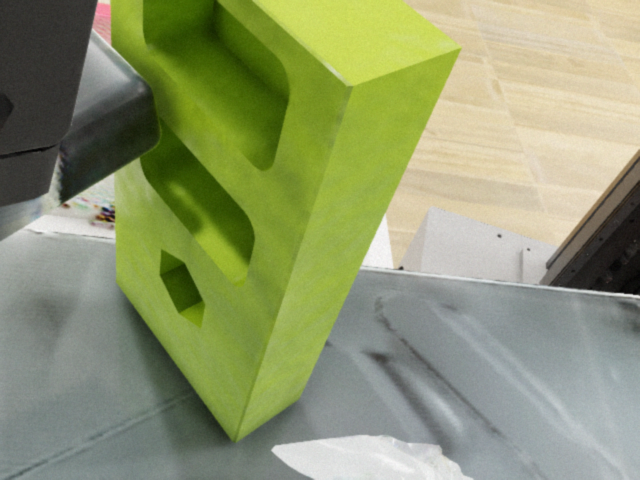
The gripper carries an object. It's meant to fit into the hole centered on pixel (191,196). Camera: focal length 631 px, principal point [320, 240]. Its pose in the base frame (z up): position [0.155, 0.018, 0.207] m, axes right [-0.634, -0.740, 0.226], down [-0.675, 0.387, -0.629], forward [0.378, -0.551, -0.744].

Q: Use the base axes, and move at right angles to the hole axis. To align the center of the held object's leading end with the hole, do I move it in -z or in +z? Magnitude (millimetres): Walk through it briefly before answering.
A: Move down in the image ≈ 36.8 mm, along [-0.72, 0.00, -0.69]
Move away from the camera ≈ -9.9 mm, along [0.69, 0.00, -0.72]
z: 36.8 × -0.69 + -9.9 × -0.72 = -18.3 mm
So: 18.3 mm -z

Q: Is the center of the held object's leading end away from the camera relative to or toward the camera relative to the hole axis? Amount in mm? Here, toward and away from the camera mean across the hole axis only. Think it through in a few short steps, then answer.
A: Leading end at [112, 63], hole at [191, 196]
Gap along the axis ≈ 3.1 mm
Pushed straight in, it lands at [123, 61]
Its miss has a component of 16.2 px away from the camera
Scale that way ≈ 1.64 px/mm
Offset = 16.2 / 1.64 = 9.9 mm
So: 9.9 mm away

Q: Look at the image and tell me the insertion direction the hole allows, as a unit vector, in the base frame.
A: [0.00, -1.00, 0.00]

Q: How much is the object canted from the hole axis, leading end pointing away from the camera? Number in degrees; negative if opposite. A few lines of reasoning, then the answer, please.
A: Leading end at [112, 63]
10 mm back along its center line: [76, 82]
If it were straight, that would be at [73, 73]
The difference has a component of 1.6 px away from the camera
At about 1.44 px/mm, that's 1.6 / 1.44 = 1.1 mm
Its back end leans asin(1.1 / 10) = 6° that way, so its leading end points toward the camera
So: -6

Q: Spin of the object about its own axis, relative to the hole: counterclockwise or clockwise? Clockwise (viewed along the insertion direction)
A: clockwise

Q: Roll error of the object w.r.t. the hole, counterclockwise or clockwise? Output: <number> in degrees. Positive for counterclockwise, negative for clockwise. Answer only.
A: -2

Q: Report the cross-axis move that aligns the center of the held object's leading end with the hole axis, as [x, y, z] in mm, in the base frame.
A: [-33.4, 0.0, -18.3]

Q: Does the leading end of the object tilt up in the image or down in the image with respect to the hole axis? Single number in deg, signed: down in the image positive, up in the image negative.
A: -12

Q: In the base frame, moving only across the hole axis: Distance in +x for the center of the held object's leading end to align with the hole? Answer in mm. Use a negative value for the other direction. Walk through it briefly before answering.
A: Move down in the image ≈ 36.8 mm, along [-0.72, 0.00, -0.69]
Move away from the camera ≈ -9.9 mm, along [0.69, 0.00, -0.72]
x: 36.8 × -0.72 + -9.9 × 0.69 = -33.3 mm
So: -33.3
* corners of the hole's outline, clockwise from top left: [141, 95], [258, 227], [241, 295], [139, 171]
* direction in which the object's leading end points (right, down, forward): [0.73, -0.56, 0.40]
